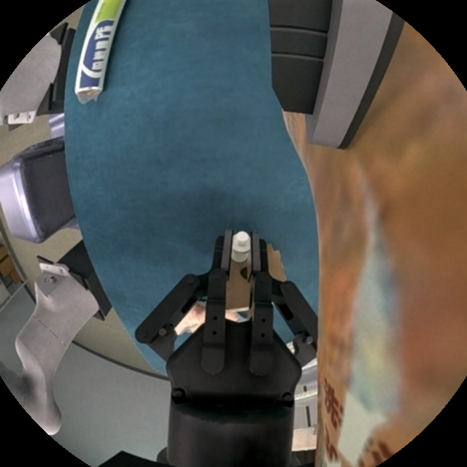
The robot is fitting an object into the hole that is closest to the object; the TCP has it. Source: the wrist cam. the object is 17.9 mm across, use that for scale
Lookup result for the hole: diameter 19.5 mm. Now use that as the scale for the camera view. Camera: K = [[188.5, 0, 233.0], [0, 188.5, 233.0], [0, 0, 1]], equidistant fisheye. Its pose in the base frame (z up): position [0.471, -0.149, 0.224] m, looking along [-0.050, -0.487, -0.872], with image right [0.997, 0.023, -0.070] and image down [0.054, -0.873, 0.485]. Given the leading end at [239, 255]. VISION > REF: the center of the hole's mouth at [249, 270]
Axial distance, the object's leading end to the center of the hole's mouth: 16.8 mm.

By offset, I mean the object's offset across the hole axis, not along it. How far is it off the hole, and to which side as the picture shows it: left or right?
11.2 mm to the left
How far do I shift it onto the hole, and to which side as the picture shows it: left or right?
11.2 mm to the right
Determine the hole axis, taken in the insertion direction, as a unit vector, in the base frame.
[0.00, -0.85, -0.52]
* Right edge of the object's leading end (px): [247, 256]
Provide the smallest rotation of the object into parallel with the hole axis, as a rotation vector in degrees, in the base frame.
[8, -2, 4]
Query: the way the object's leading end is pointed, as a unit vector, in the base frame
[-0.07, -0.92, -0.39]
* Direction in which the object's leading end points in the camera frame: [-0.07, 0.61, 0.79]
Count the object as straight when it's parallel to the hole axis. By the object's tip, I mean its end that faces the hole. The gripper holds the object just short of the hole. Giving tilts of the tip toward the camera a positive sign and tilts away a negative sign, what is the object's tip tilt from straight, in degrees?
+8°
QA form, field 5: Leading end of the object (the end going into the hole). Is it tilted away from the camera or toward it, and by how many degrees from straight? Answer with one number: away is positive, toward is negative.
-8°
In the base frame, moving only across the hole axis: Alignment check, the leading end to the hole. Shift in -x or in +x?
+x
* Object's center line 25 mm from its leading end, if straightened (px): [239, 242]
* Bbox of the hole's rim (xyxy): [239, 260, 260, 280]
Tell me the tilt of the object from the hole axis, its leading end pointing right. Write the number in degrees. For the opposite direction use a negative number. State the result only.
-4
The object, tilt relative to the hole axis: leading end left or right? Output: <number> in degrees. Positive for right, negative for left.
-4
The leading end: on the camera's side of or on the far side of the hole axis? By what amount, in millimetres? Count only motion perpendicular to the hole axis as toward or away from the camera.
Far side, 7.3 mm
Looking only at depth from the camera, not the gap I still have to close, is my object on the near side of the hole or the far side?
It's on the far side.
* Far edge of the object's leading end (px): [240, 248]
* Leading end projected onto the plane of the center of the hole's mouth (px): [239, 261]
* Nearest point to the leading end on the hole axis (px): [251, 264]
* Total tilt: 9°
